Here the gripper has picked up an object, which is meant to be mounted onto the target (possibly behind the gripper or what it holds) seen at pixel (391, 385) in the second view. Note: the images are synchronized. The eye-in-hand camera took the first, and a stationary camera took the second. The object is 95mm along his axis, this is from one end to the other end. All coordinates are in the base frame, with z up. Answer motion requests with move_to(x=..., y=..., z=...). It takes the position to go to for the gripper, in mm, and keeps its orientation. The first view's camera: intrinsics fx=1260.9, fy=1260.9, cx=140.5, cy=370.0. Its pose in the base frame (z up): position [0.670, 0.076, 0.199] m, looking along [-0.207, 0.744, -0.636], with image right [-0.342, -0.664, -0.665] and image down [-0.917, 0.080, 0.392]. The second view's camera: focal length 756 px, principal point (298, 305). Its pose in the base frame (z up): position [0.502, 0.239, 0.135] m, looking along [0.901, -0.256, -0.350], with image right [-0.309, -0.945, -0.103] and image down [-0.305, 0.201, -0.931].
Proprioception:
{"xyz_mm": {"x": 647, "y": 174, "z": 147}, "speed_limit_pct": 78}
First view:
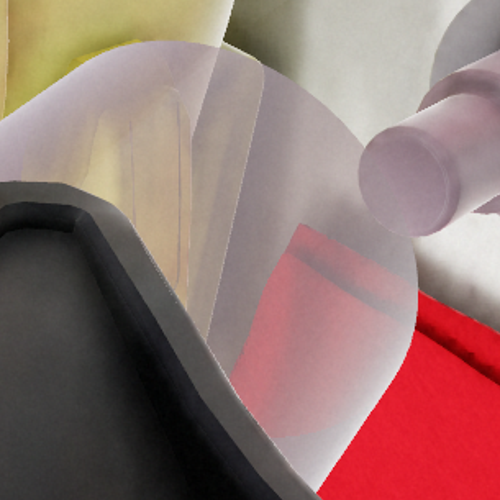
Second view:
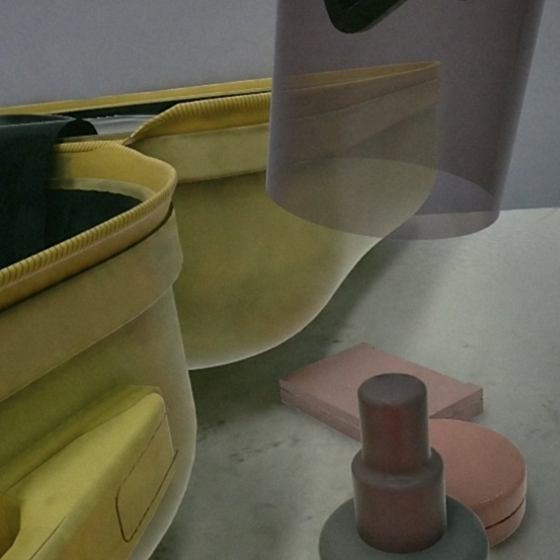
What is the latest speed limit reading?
78%
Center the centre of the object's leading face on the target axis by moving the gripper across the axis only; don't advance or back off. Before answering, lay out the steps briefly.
Now at {"x": 647, "y": 174, "z": 147}
Move by {"x": -5, "y": 3, "z": 0}
x: 647 - 5 = 642
y: 174 + 3 = 177
z: 147 + 0 = 147
=> move_to(x=642, y=177, z=147)
